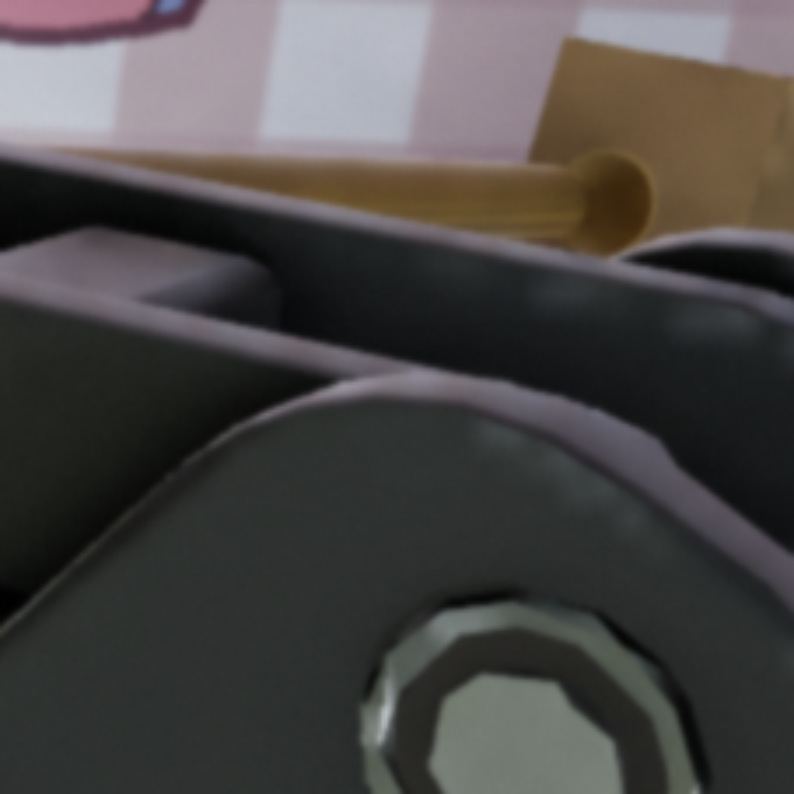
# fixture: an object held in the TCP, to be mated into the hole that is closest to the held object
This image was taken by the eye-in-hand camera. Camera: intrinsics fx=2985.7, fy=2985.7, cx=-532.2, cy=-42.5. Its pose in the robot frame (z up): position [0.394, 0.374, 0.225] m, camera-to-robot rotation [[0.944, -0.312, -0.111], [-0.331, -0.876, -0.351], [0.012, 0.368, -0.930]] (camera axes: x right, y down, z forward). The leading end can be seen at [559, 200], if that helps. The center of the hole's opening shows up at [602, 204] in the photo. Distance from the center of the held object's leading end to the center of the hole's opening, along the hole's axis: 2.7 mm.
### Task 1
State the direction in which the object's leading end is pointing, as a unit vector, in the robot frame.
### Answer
[0.59, -0.53, -0.61]

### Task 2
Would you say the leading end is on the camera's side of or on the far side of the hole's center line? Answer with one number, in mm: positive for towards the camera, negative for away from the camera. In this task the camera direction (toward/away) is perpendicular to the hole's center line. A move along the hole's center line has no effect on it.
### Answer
-1.5

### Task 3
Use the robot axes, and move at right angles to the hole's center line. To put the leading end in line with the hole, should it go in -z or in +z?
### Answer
+z

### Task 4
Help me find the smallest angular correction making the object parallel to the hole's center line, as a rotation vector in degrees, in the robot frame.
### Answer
[-11, -4, -7]

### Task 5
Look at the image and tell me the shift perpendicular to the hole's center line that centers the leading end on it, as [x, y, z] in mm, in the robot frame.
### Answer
[1.4, 0.4, 1.0]

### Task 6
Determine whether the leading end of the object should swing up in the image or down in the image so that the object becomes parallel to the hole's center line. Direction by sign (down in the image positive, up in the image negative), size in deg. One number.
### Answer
11

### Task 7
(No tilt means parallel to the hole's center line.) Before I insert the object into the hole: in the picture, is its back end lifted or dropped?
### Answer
Dropped

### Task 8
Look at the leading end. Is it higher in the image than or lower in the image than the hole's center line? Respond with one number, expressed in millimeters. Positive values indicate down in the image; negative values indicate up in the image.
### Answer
1.0

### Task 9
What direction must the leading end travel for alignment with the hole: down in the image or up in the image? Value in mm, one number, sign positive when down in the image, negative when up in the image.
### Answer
-1.0

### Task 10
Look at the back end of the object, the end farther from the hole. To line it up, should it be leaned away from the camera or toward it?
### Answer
Away

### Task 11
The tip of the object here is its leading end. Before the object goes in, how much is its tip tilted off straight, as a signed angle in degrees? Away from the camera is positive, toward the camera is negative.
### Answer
+8°

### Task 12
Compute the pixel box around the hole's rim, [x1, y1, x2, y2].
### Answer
[553, 153, 652, 256]

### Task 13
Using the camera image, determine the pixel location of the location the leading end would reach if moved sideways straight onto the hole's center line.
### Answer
[583, 196]

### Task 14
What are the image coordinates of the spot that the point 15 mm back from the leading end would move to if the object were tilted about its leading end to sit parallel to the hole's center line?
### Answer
[446, 150]

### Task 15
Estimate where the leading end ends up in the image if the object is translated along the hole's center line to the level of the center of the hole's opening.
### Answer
[578, 209]
